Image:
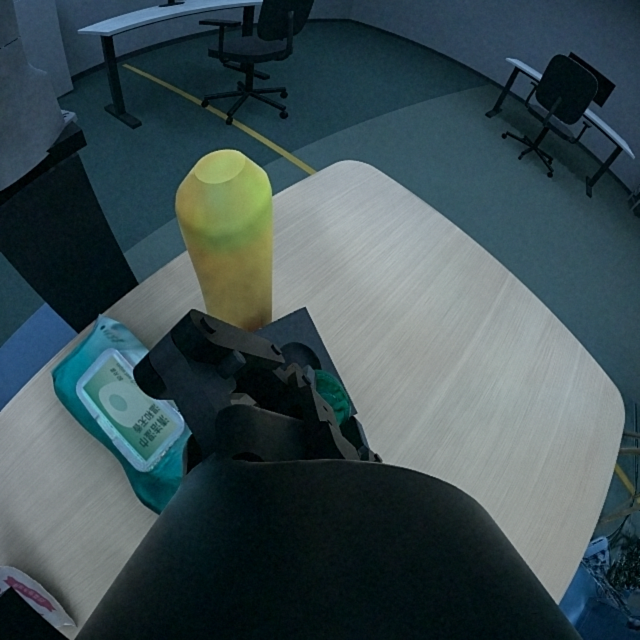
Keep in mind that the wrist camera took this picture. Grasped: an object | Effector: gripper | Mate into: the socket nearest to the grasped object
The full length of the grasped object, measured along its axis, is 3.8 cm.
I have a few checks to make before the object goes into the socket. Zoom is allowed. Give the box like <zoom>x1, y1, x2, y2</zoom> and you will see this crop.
<zoom>260, 310, 410, 460</zoom>
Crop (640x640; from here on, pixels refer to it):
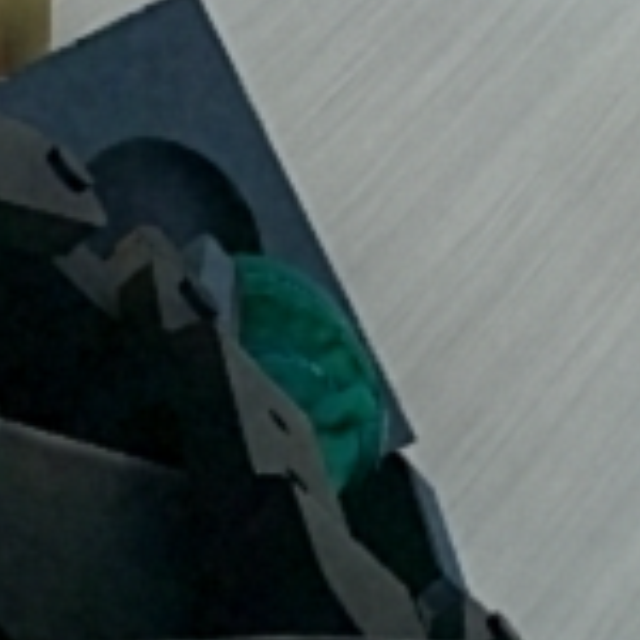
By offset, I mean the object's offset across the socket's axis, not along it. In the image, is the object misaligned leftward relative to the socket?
No
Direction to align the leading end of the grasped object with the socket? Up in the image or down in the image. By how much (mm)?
up, 12.6 mm
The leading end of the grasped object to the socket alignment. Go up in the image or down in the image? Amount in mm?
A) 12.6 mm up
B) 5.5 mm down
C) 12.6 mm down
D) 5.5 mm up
A
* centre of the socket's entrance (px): [161, 249]
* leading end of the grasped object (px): [260, 371]
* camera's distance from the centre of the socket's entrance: 22.5 cm
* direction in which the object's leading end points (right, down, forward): [-0.07, 0.02, 1.00]
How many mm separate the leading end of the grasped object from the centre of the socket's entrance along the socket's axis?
Can't tell exactly from nearly end-on: probably 14 to 37 mm. A look from the side would settle it.
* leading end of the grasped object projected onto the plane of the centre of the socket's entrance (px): [230, 322]
